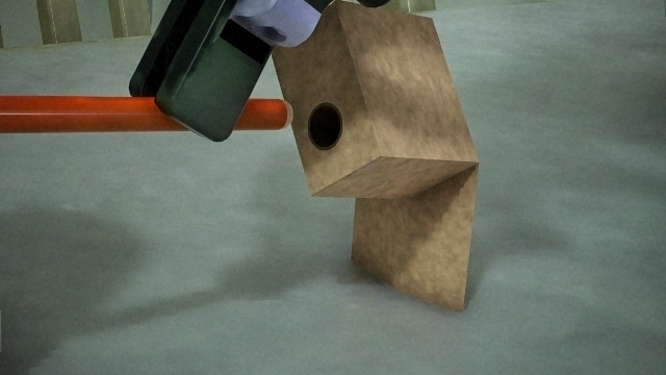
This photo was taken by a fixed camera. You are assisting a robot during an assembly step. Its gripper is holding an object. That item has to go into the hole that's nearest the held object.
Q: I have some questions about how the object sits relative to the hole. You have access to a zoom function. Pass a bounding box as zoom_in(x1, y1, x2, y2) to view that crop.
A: zoom_in(230, 50, 370, 190)
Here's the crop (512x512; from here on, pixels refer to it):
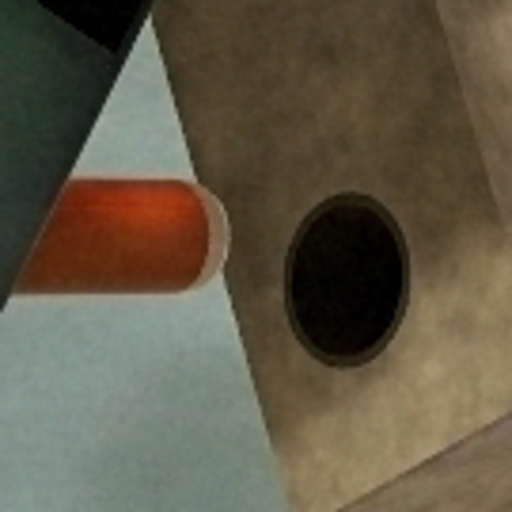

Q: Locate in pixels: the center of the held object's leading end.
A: [196, 236]

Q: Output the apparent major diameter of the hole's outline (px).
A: 152

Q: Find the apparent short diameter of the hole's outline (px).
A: 110

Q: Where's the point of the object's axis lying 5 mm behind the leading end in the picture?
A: [145, 236]

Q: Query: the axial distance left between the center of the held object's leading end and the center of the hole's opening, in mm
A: 16.7

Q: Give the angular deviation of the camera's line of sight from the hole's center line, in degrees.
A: 43.4

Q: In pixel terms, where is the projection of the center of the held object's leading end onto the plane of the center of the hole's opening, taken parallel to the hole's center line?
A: [355, 251]

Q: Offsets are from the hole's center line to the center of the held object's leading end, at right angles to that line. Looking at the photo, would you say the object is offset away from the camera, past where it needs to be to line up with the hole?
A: No

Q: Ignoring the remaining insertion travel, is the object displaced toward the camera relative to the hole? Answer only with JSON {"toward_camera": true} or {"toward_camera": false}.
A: {"toward_camera": true}

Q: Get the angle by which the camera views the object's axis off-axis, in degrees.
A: 46.8

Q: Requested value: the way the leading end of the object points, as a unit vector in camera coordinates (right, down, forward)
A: [0.70, -0.04, 0.71]

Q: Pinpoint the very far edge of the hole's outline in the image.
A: [291, 275]

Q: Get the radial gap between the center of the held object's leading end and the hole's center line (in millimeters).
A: 2.3
